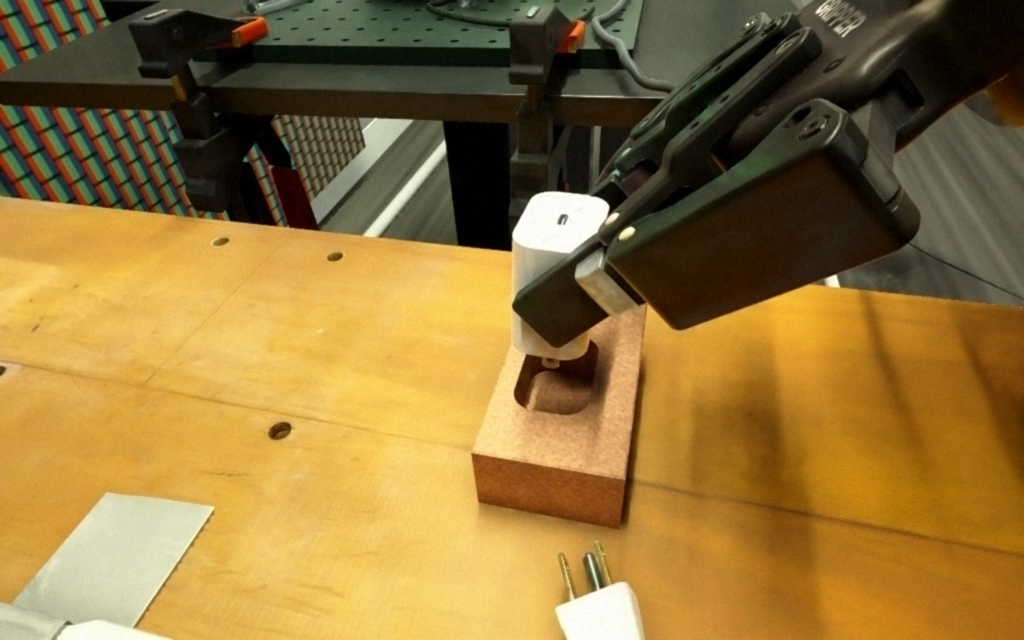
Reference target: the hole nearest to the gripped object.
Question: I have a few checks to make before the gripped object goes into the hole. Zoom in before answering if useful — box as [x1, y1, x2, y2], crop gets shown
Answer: [410, 170, 740, 500]
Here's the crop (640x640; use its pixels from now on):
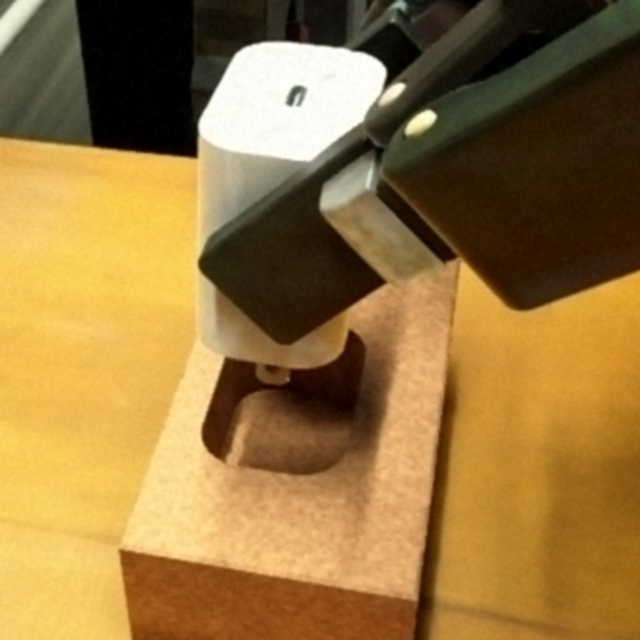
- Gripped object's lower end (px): (278, 361)
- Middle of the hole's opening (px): (286, 389)
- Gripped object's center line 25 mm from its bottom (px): (285, 256)
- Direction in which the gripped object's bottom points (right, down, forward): [-0.01, 0.81, 0.58]
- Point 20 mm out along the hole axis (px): (286, 314)
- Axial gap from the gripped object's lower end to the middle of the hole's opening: 7.9 mm
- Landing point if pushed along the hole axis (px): (278, 390)
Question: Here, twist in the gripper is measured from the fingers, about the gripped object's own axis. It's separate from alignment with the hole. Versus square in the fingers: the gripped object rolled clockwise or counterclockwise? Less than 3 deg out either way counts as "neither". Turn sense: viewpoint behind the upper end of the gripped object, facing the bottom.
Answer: neither
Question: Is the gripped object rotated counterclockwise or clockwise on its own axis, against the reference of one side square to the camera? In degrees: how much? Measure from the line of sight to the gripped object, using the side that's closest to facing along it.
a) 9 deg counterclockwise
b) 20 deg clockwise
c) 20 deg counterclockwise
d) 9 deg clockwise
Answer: d
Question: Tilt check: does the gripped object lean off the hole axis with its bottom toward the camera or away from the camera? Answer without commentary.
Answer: Toward
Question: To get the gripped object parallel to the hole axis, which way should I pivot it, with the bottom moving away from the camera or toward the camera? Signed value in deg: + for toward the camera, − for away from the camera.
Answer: -5
